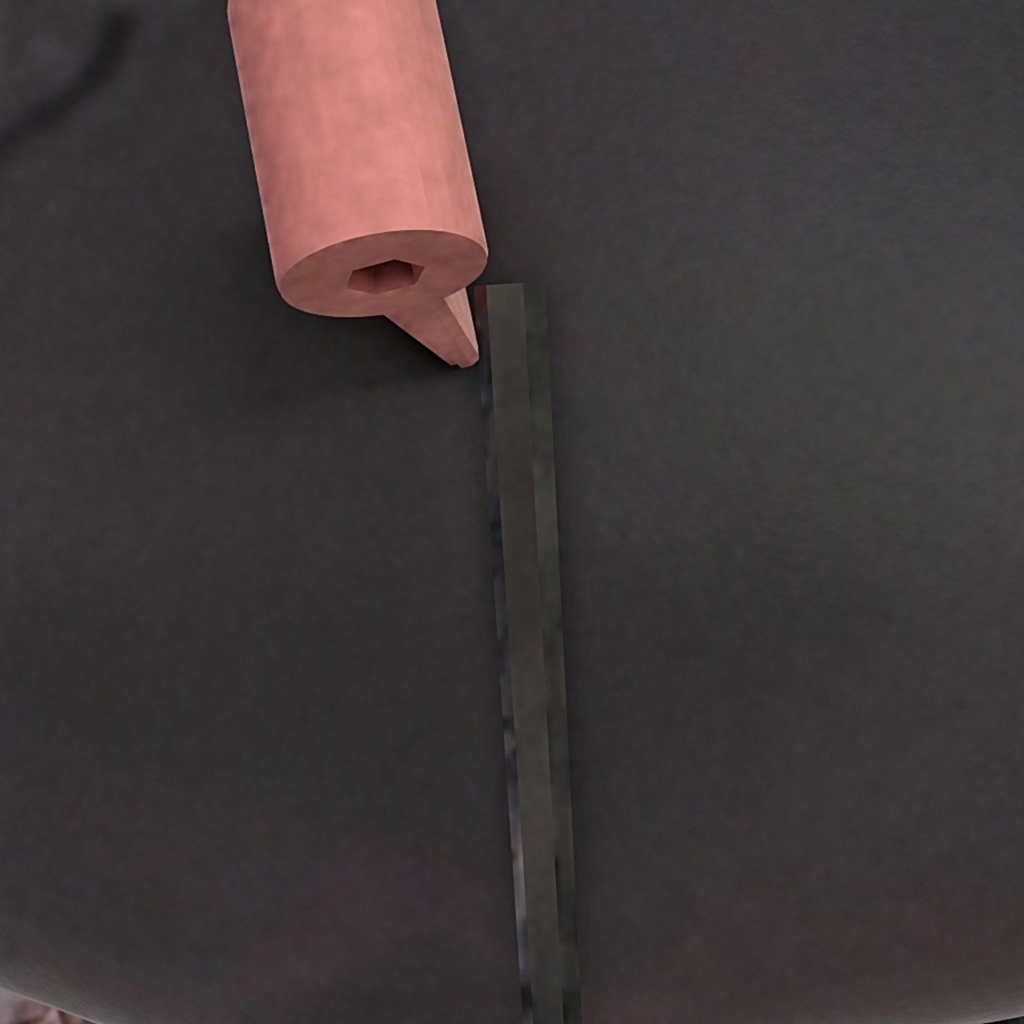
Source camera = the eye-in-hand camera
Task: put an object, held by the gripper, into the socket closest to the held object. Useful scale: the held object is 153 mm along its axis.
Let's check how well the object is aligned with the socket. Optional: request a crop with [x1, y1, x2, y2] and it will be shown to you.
[330, 180, 780, 630]
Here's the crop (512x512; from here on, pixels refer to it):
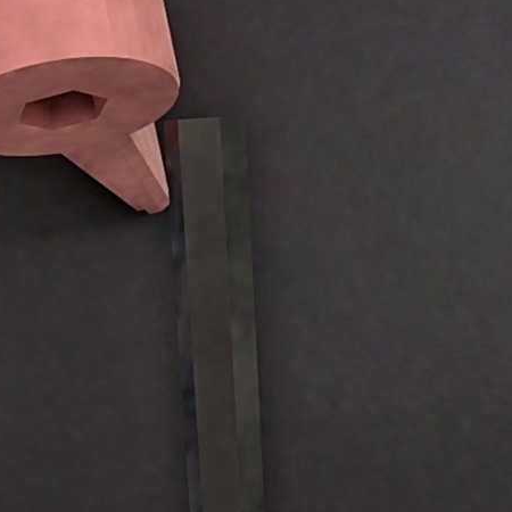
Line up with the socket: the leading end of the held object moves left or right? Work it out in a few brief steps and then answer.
Leading end at (204, 118), socket at (62, 111)
Gap along the axis ≈ 3.2 mm
Pushed straight in, it lands at (194, 73)
Its miss has a component of 136.6 px right
Scale that way ≈ 14.57 px/mm
Offset = 136.6 / 14.57 = 9.4 mm
Answer: Left
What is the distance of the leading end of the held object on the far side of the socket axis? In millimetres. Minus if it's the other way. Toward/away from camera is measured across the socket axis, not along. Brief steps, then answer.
Leading end at (204, 118), socket at (62, 111)
Gap along the axis ≈ 3.2 mm
Pushed straight in, it lands at (194, 73)
Its miss has a component of 11.6 px to the near side
Scale that way ≈ 5.71 px/mm
Offset = 11.6 / 5.71 = 2.0 mm
Answer: -2.0
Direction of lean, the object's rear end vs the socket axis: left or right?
Left
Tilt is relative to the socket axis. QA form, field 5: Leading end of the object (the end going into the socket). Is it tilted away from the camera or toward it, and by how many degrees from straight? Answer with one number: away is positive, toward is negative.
-20°
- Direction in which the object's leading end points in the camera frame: [-0.06, -0.97, -0.23]
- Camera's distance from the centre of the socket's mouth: 7.6 cm
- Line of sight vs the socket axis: 68°
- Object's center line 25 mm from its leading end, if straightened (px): (281, 483)
